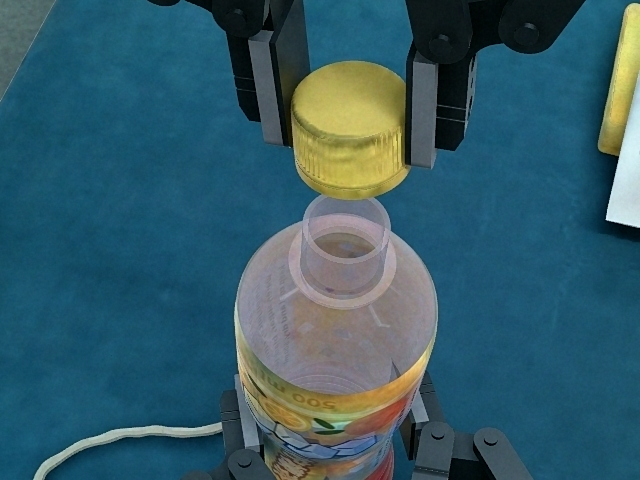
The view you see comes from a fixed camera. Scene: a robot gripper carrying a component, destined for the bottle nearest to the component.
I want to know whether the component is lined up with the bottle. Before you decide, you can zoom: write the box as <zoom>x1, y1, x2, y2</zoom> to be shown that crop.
<zoom>220, 60, 490, 330</zoom>
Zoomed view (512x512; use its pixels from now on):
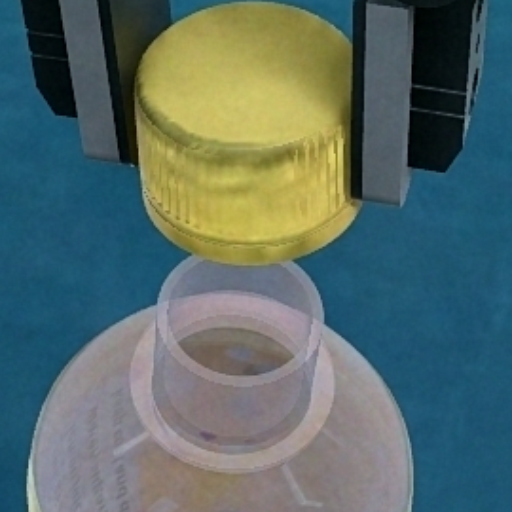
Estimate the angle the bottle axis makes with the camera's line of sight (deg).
32
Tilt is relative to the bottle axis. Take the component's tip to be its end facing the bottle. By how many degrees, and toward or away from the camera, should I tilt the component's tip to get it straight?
8 degrees, away from the camera.
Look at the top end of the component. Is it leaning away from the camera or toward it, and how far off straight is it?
Away from the camera, 8 degrees
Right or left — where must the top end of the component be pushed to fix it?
It must be pushed to the right.
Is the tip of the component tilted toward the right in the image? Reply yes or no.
yes
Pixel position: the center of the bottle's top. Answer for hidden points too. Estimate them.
(240, 313)
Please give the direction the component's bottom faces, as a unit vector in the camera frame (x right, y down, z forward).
[0.06, 0.64, 0.76]
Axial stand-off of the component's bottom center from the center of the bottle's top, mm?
33.7 mm
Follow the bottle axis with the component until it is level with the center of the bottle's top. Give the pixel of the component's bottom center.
(236, 311)
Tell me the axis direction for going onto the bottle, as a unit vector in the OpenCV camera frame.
[-0.05, 0.51, 0.86]
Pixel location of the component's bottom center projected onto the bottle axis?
(258, 183)
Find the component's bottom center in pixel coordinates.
(254, 182)
